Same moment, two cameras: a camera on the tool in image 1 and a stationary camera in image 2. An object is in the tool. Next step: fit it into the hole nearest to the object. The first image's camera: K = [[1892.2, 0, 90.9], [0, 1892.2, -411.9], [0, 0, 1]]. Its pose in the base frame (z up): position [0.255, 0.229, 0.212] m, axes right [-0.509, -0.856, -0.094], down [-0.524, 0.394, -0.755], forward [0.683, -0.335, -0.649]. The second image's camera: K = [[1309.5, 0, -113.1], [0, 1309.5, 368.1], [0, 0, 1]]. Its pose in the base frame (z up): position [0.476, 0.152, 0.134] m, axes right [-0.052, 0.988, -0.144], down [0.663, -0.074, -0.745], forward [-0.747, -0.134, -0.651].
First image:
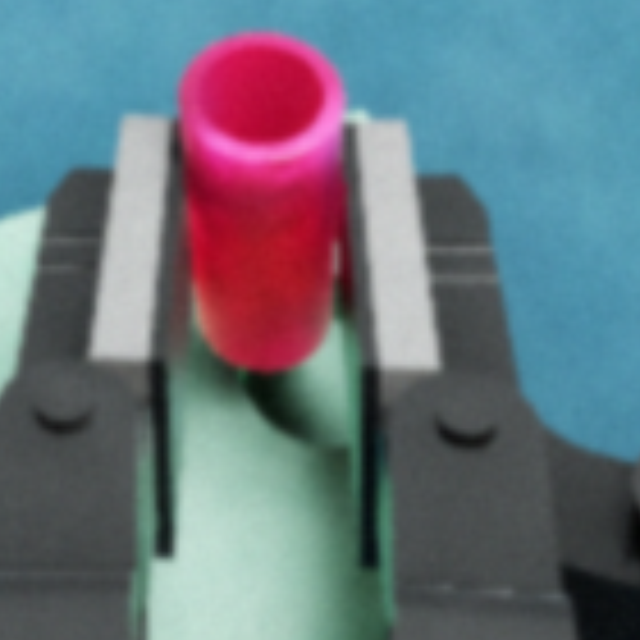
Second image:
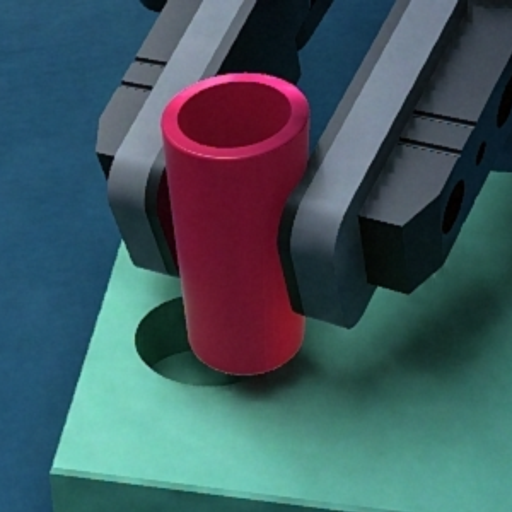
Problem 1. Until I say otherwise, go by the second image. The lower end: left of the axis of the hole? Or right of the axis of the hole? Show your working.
Lower end at (245, 338), hole at (207, 338)
Gap along the axis ≈ 4.4 mm
Pushed straight in, it lands at (244, 363)
Its miss has a component of 38.2 px right
Scale that way ≈ 7.71 px/mm
Offset = 38.2 / 7.71 = 5.0 mm
Final answer: Right
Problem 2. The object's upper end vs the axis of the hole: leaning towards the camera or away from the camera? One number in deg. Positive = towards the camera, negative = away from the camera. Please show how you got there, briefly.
Lower end at (245, 338)
30 mm back along its center line: (235, 153)
If it were straight, that would be at (254, 139)
The difference has a component of 12.2 px towards the camera
At about 4.76 px/mm, that's 12.2 / 4.76 = 2.6 mm
Its upper end leans asin(2.6 / 30) = 5° that way, so its lower end points away from the camera
Final answer: 5
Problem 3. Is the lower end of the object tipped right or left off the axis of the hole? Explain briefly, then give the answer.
Lower end at (245, 338)
30 mm back along its center line: (235, 153)
If it were straight, that would be at (254, 139)
The difference has a component of 18.6 px left
At about 9.05 px/mm, that's 18.6 / 9.05 = 2.1 mm
Its upper end leans asin(2.1 / 30) = 4° that way, so its lower end points right
Final answer: Right
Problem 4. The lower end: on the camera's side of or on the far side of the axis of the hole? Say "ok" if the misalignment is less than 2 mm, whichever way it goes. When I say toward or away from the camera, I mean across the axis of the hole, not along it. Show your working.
The second image: lower end at (245, 338), hole at (207, 338)
The first image: lower end at (264, 314), hole at (327, 356)
Let g be the gap along the axis, d the offset away from the second image's camera, and s the offset to the right in the second image
s ≈ 5.0 mm
In the second image it looks 0.1 mm out along the axis: 0.76 g + 0.65 d - 0.01 s = 0.1
In the first image it looks 4.0 mm out along the axis: 0.46 g - 0.8 d - 0.39 s = 4.0
Solving: g = 4.4 mm, d = -4.9 mm
Final answer: Camera's side
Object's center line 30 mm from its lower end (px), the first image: (261, 131)
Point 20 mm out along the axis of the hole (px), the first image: (324, 259)
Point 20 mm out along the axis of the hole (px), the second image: (209, 217)
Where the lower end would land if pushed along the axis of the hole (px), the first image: (265, 335)
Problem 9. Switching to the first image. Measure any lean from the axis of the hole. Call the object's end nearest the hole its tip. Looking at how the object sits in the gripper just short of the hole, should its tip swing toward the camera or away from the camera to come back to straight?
Its tip should swing 6° away from the camera.
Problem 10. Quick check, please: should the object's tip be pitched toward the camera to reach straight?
No
